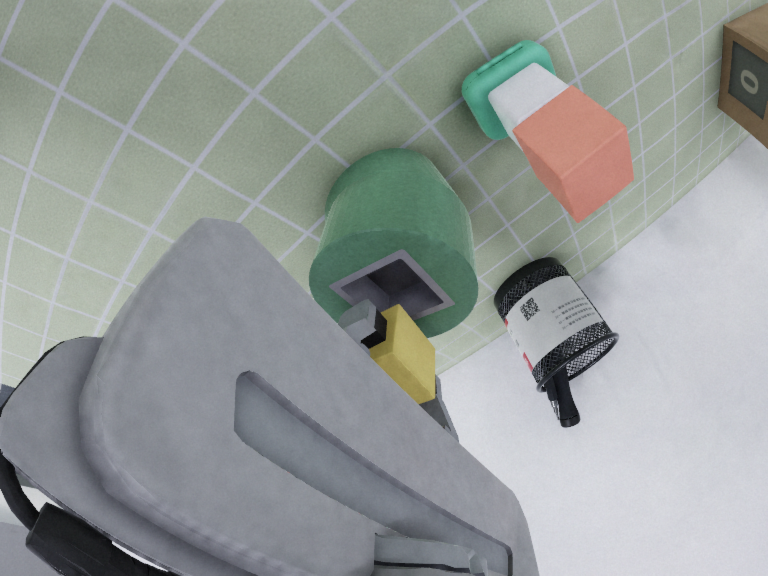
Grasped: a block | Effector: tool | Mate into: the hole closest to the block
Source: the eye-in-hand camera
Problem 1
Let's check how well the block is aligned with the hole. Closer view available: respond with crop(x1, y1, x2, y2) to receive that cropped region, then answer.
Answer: crop(300, 210, 480, 390)
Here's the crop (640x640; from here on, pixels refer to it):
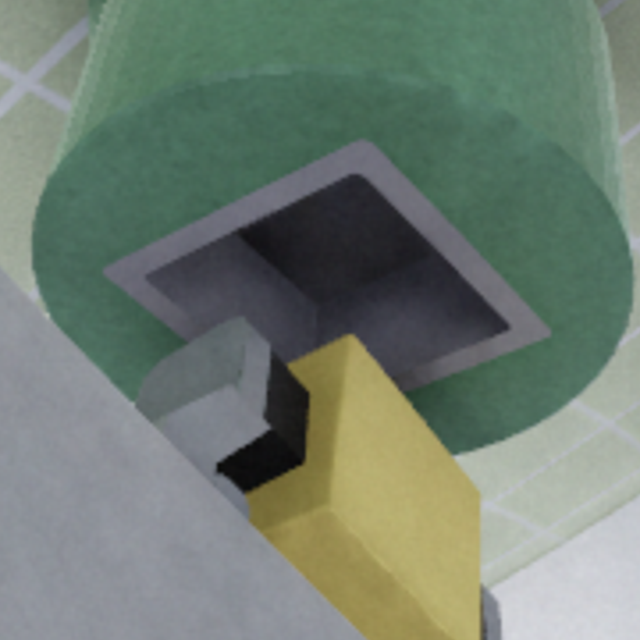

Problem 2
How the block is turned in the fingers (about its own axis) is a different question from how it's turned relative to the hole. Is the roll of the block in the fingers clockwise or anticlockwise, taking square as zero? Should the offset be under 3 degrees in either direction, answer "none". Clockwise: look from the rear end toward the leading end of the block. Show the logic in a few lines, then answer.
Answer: Across its leading end, its midline runs from (223, 502) to (421, 413)
Square in the fingers, that would run from (224, 503) to (420, 412)
So it's rolled about 1° clockwise
So: none

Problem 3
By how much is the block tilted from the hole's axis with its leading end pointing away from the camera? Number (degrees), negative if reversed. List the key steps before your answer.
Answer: If it were straight, the block would be seen about 57° from end-on
It's seen about 43° from end-on
Its rear end leans 57 - 43 = 14° nearer to the camera, so its leading end points further from the camera
So: 14

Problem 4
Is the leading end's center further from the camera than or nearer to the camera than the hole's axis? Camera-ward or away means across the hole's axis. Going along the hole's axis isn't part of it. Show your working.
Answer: Leading end at (318, 460), hole at (328, 303)
Gap along the axis ≈ 8.6 mm
Pushed straight in, it lands at (323, 411)
Its miss has a component of 107.8 px further from the camera
Scale that way ≈ 4.36 px/mm
Offset = 107.8 / 4.36 = 24.7 mm
So: Further

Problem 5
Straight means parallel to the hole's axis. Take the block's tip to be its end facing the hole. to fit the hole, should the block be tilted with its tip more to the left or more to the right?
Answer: left

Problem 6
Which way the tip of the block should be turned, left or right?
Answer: It should be turned to the left.

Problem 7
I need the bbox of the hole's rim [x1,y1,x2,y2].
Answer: [141, 169, 514, 410]

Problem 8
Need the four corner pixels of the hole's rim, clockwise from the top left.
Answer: (141, 276), (358, 169), (514, 329), (304, 410)

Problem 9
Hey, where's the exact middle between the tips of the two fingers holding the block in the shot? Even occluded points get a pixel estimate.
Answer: (331, 479)

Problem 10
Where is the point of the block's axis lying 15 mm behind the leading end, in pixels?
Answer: (305, 534)

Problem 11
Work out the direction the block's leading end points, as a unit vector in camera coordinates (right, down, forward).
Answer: [0.13, -0.56, 0.82]
